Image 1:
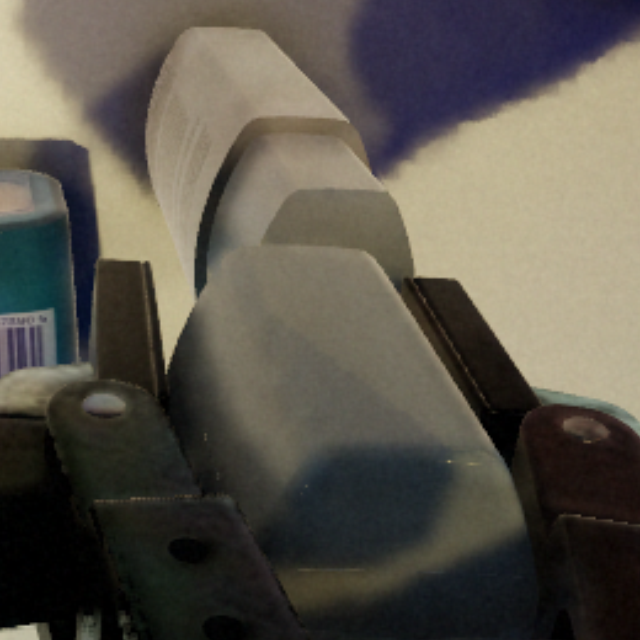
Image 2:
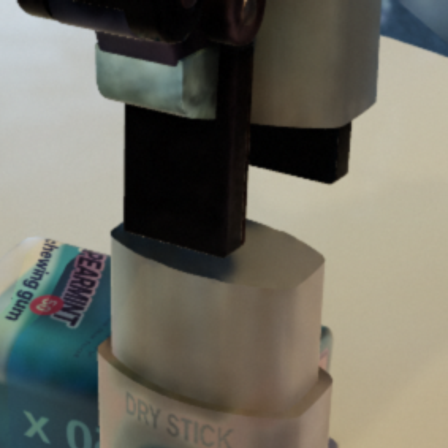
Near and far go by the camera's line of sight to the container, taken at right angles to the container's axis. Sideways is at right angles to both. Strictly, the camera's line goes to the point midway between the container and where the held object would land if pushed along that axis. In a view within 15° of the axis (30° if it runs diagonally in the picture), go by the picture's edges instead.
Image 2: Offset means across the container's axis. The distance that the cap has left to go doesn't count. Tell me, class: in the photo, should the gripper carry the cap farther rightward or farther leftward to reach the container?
It should carry it farther leftward.
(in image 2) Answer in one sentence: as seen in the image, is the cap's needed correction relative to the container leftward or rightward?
Its needed correction is leftward.
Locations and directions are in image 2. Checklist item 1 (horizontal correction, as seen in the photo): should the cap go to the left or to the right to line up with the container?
Left
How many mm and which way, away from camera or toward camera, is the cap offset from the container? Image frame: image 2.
10.5 mm away from the camera.
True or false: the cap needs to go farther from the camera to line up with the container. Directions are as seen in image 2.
False
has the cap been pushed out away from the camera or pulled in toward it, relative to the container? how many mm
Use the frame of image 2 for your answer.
pushed out away from the camera, 10.5 mm
